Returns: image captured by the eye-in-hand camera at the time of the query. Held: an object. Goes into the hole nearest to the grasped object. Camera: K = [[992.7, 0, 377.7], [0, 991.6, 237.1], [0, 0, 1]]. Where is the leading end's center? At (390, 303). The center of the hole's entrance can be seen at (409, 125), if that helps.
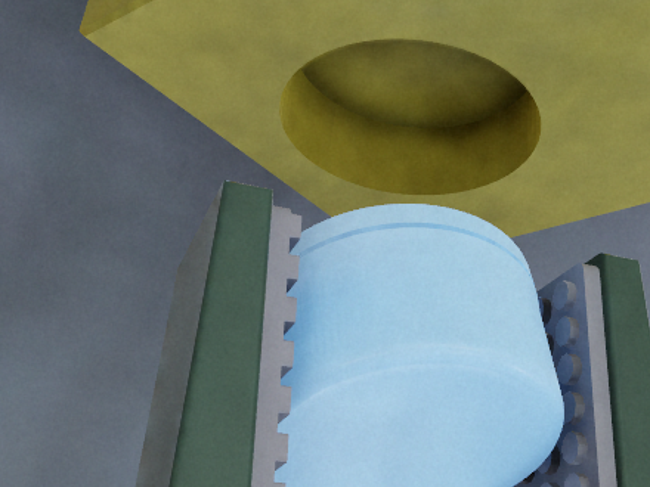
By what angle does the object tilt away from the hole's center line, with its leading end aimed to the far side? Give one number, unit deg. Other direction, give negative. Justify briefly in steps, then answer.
If it were straight, the object would be seen about 65° from end-on
It's seen about 50° from end-on
Its back end leans 65 - 50 = 15° to the near side, so its leading end points to the far side
=> 15

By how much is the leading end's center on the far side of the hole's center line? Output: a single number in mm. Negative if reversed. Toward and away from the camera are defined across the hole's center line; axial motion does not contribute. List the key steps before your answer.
Leading end at (390, 303), hole at (409, 125)
Gap along the axis ≈ 24.3 mm
Pushed straight in, it lands at (408, 126)
Its miss has a component of 0.2 px to the far side
Scale that way ≈ 4.75 px/mm
Offset = 0.2 / 4.75 = 0.0 mm
=> 0.0
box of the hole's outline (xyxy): [279, 39, 541, 195]
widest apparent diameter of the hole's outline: 263 px
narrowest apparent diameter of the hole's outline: 154 px
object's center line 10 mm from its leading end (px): (401, 375)
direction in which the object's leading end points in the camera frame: [-0.10, -0.72, 0.69]
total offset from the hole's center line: 0.0 mm
